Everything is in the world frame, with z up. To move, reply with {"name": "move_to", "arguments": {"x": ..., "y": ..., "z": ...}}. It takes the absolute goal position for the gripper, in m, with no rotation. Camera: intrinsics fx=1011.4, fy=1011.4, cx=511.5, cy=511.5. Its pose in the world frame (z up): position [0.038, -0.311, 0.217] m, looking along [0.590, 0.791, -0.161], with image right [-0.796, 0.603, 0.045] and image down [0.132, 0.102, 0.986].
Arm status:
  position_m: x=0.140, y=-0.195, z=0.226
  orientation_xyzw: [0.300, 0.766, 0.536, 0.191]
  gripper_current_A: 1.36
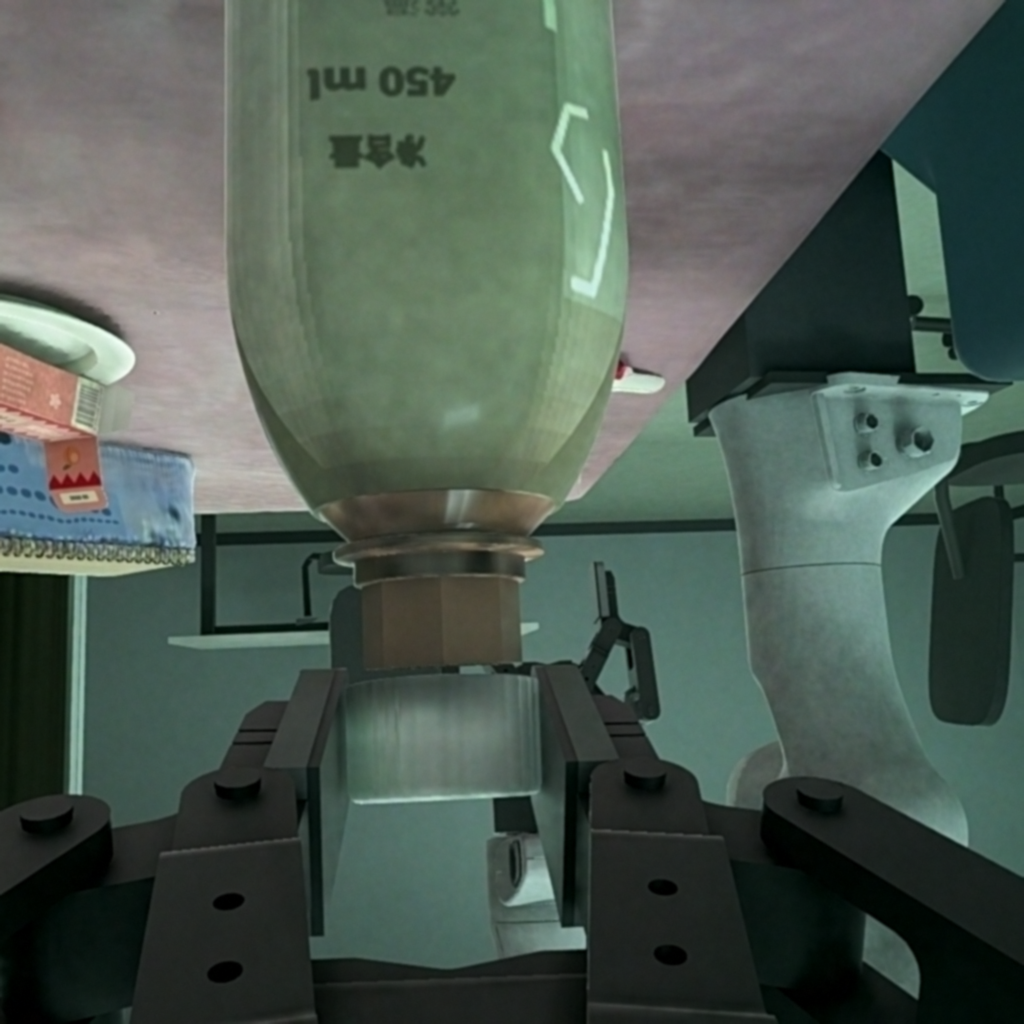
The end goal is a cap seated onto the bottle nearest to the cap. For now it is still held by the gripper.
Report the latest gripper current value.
1.36 A
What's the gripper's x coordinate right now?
0.140
